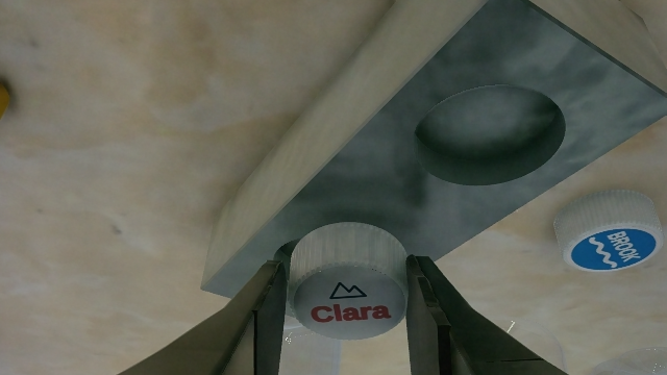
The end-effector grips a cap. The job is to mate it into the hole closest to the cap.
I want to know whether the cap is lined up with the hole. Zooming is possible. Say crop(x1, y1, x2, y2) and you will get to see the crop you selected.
crop(190, 70, 490, 370)
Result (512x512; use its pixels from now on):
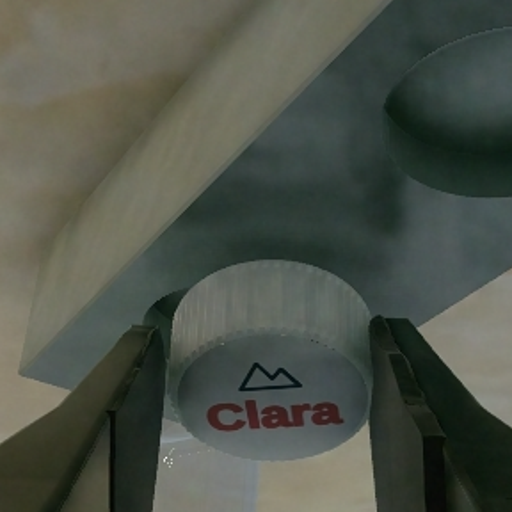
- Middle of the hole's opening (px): [234, 333]
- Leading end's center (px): [272, 334]
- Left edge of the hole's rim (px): [142, 329]
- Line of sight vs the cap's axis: 46°
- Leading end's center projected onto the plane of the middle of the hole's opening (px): [273, 292]
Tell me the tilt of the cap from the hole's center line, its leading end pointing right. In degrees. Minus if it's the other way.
-1
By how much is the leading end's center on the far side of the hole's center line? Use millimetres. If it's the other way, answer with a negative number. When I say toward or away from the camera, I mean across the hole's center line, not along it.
-13.2
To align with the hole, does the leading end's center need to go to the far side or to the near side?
Far side
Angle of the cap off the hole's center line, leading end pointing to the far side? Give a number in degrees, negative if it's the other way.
14
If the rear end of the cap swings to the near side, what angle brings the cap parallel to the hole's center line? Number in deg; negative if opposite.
-14
